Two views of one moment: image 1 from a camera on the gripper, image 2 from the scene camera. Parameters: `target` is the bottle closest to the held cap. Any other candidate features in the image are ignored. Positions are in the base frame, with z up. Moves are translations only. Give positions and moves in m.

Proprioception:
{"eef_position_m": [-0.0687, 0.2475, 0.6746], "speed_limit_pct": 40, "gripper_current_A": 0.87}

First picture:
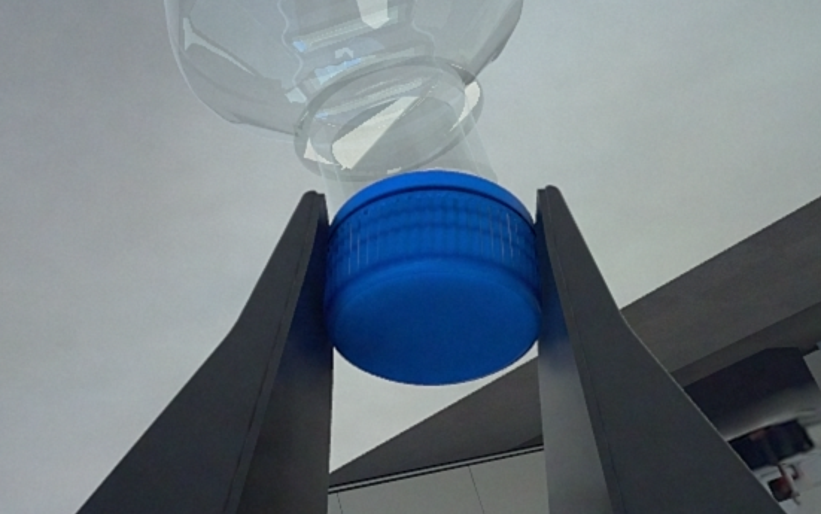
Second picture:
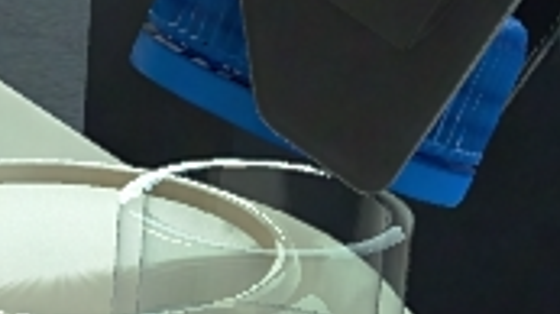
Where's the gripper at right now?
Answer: [-0.0687, 0.2475, 0.6746]
